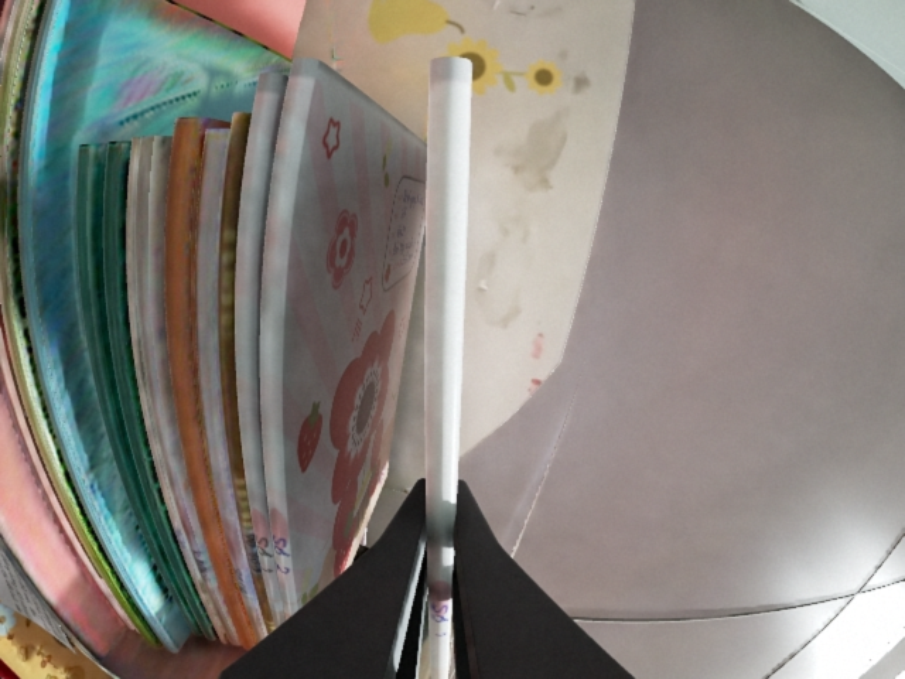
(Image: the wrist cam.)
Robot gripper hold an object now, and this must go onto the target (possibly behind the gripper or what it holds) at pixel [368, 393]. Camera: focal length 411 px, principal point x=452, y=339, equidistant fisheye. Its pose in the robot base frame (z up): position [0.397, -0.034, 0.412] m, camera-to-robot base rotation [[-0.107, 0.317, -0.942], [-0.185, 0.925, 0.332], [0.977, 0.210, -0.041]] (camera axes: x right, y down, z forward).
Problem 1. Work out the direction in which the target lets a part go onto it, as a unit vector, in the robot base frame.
[0.00, 0.00, -1.00]
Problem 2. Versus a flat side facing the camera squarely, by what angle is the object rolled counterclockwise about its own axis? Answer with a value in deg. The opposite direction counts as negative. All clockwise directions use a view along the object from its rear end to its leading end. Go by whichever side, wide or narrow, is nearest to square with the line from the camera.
32
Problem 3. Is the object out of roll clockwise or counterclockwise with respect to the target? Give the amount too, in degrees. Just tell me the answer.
2 deg counterclockwise
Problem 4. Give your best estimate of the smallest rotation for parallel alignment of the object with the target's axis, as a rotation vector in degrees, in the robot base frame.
[-9, 6, 0]
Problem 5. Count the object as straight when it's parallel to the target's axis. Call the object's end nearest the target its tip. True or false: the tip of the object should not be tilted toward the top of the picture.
False
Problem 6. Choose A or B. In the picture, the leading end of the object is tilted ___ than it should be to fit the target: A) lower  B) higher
A
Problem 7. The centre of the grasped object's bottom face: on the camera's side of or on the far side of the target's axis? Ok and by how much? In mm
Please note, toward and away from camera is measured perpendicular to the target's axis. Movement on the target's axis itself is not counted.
Can't tell exactly from this view: somewhere between 7.0 mm to the camera's side and 6.0 mm to the far side. A closer look or another angle would help.
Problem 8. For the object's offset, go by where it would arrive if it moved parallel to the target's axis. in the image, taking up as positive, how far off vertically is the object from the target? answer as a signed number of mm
-3.5 mm
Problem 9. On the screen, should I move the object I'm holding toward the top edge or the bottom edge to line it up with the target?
top
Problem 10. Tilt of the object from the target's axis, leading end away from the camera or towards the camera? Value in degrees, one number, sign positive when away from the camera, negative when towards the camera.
-1
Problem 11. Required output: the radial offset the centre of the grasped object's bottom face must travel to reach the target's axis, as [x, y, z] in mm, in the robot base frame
[-6.0, -0.6, 0.0]
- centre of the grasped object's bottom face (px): x=437, y=418
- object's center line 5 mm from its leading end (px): x=450, y=418
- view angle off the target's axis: 78 deg
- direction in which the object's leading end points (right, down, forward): [-1.00, -0.03, -0.01]
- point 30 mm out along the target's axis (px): x=438, y=409
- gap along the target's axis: 30.7 mm
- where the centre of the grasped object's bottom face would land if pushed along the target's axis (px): x=364, y=400
